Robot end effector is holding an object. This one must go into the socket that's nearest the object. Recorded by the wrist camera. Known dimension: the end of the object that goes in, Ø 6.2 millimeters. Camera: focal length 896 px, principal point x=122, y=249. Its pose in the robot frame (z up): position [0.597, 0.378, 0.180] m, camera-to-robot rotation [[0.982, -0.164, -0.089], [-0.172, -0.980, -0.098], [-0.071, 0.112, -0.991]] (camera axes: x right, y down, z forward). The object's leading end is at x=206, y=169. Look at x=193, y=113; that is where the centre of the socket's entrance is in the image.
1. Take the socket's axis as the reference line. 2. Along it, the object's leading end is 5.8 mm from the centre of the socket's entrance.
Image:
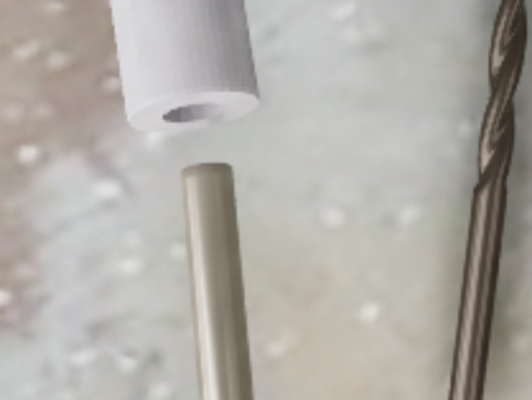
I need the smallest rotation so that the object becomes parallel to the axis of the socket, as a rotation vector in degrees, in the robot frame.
[2, 1, 3]

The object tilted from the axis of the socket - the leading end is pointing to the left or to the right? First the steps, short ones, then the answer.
Leading end at x=206, y=169
20 mm back along its center line: x=221, y=339
If it were straight, that would be at x=232, y=338
The difference has a component of 10.5 px to the left
At about 8.78 px/mm, that's 10.5 / 8.78 = 1.2 mm
Its rear end leans asin(1.2 / 20) = 3° that way, so its leading end points to the right
Answer: Right

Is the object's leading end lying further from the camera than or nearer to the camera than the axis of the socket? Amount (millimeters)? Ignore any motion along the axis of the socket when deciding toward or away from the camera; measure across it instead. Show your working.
Leading end at x=206, y=169, socket at x=193, y=113
Gap along the axis ≈ 5.8 mm
Pushed straight in, it lands at x=199, y=121
Its miss has a component of 9.4 px further from the camera
Scale that way ≈ 2.25 px/mm
Offset = 9.4 / 2.25 = 4.2 mm
Answer: Further, 4.2 mm

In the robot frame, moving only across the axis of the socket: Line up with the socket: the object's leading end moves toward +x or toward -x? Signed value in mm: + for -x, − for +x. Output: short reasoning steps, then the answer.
Move to the right ≈ -0.5 mm, along [1.00, -0.01, 0.02]
Move further from the camera ≈ -4.2 mm, along [0.01, -0.23, -0.97]
x: -0.5 × 1.0 + -4.2 × 0.01 = -0.5 mm
Answer: 0.5

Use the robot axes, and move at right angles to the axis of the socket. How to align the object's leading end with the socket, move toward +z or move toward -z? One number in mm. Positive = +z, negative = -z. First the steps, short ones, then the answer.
Move to the right ≈ -0.5 mm, along [1.00, -0.01, 0.02]
Move further from the camera ≈ -4.2 mm, along [0.01, -0.23, -0.97]
z: -0.5 × 0.02 + -4.2 × -0.97 = 4.1 mm
Answer: 4.1

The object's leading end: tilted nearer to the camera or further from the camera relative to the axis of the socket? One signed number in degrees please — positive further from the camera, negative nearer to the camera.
2
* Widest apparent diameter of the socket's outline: 64 px
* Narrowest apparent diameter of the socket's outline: 17 px
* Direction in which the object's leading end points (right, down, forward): [-0.07, -0.98, 0.17]
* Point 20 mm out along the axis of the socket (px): x=219, y=286
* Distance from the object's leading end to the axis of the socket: 4.2 mm
